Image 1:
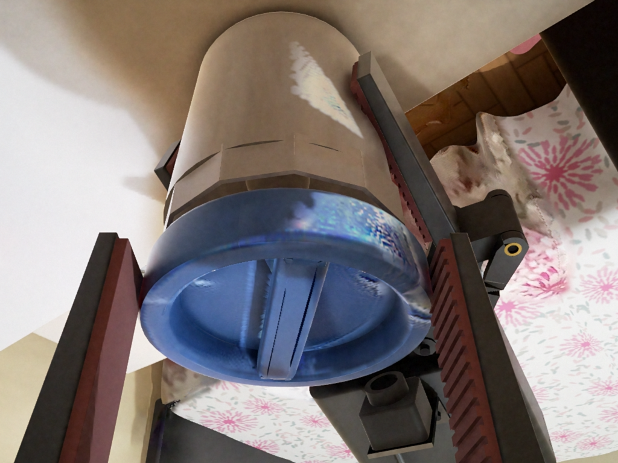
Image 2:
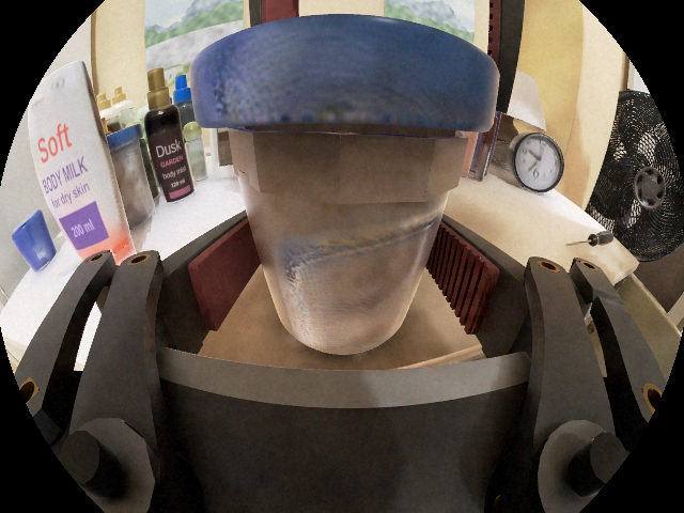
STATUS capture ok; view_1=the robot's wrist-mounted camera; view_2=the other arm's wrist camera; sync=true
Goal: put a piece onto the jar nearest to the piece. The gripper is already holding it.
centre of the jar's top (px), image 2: (348, 115)
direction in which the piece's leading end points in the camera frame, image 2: [-0.01, 0.76, 0.65]
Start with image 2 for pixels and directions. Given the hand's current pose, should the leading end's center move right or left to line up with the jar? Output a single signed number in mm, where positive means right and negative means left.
1.6
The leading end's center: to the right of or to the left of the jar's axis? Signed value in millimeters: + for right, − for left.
-1.6
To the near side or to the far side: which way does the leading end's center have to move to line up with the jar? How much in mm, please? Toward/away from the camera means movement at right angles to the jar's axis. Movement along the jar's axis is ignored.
5.3 mm to the far side
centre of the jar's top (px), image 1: (285, 260)
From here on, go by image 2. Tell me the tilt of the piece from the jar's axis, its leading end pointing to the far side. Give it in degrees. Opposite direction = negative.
1
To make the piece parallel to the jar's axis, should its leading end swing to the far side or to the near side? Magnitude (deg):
1° to the near side
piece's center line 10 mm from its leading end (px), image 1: (288, 308)
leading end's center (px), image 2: (344, 104)
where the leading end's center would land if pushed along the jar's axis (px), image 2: (343, 116)
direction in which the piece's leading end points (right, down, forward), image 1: [-0.02, -0.78, 0.63]
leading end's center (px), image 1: (288, 281)
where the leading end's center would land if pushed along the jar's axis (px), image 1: (288, 271)
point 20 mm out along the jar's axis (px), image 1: (284, 315)
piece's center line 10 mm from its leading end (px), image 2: (344, 74)
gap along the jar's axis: 3.9 mm
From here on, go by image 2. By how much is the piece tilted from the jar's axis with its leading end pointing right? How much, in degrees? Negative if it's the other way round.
1
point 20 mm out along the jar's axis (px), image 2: (350, 58)
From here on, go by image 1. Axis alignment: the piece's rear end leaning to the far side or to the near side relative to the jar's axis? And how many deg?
1° to the far side
